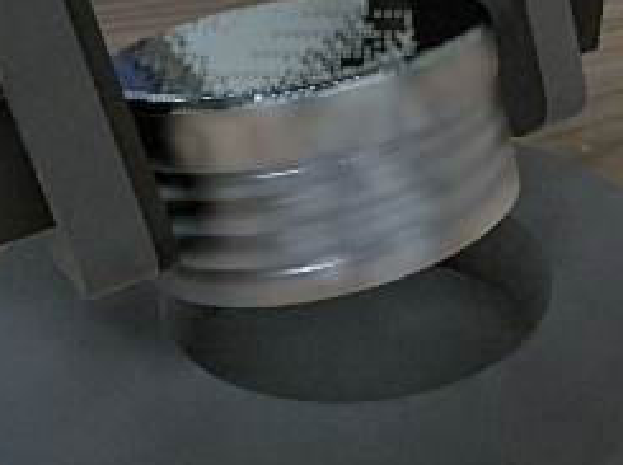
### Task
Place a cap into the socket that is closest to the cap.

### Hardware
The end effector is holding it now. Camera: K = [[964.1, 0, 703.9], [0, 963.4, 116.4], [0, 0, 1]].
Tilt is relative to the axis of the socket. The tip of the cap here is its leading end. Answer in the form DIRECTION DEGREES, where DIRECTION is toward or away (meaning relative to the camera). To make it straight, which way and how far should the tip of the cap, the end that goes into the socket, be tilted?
away 8
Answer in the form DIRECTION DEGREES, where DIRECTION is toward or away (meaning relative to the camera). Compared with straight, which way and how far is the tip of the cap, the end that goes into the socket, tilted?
toward 8
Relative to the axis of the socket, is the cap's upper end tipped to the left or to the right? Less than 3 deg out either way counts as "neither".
Left
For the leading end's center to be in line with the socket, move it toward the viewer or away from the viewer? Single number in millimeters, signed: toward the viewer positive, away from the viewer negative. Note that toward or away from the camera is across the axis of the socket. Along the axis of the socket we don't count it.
2.6
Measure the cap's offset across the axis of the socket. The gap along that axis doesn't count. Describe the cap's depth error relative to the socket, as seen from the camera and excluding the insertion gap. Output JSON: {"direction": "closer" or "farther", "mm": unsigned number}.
{"direction": "farther", "mm": 2.6}
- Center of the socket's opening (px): (368, 274)
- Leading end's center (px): (342, 210)
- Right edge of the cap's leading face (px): (517, 173)
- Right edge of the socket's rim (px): (550, 265)
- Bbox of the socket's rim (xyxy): [159, 182, 552, 403]
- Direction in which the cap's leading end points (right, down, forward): [0.08, 0.93, 0.36]
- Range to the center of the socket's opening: 10.5 cm
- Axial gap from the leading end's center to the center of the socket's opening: 6.1 mm
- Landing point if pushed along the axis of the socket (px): (343, 261)
